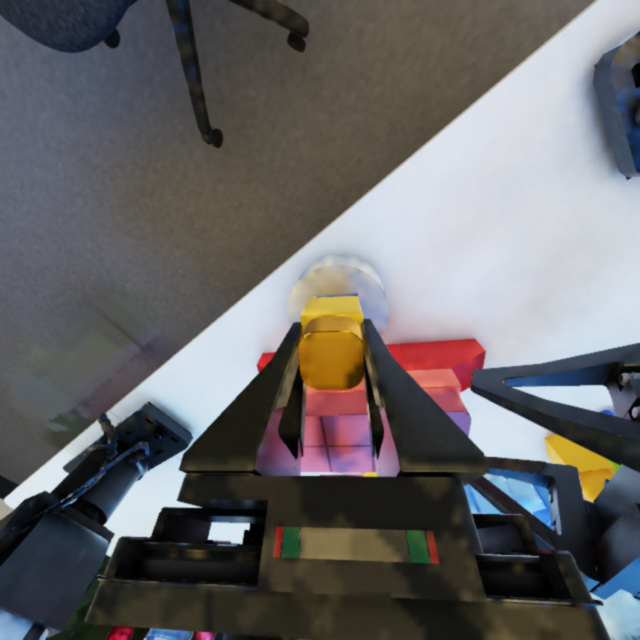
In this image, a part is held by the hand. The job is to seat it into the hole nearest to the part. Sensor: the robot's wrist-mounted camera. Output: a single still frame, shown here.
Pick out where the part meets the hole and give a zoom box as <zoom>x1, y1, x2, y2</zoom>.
<zoom>220, 230, 410, 420</zoom>
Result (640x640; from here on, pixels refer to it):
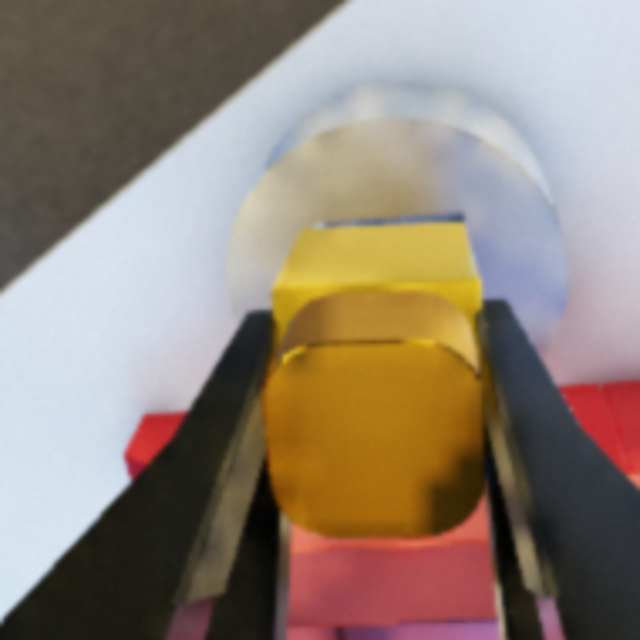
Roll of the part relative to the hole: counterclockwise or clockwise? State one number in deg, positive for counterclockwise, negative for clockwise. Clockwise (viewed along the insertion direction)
-2
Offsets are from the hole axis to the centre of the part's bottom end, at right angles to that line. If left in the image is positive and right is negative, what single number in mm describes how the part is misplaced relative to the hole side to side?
+2 mm
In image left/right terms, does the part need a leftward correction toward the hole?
No
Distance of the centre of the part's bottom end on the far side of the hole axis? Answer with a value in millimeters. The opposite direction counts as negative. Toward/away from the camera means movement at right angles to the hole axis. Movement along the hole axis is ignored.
-5
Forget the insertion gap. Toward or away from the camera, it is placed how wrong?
Too much toward the camera
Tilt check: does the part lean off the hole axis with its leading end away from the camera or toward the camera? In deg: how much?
away, 9°
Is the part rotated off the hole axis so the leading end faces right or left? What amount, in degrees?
0°
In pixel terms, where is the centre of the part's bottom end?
[385, 303]
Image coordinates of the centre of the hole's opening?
[394, 287]
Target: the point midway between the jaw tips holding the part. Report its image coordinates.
[379, 331]
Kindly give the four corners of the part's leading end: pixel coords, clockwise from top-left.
[299, 228], [465, 221], [467, 375], [311, 379]
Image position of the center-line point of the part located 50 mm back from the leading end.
[376, 417]
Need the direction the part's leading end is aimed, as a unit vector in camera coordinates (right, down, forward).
[0.08, -0.31, 0.95]
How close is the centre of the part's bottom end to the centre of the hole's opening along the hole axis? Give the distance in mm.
18 mm
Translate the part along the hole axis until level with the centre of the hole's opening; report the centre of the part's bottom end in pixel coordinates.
[388, 263]
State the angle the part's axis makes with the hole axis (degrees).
9°
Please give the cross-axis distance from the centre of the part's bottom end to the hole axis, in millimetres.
6 mm
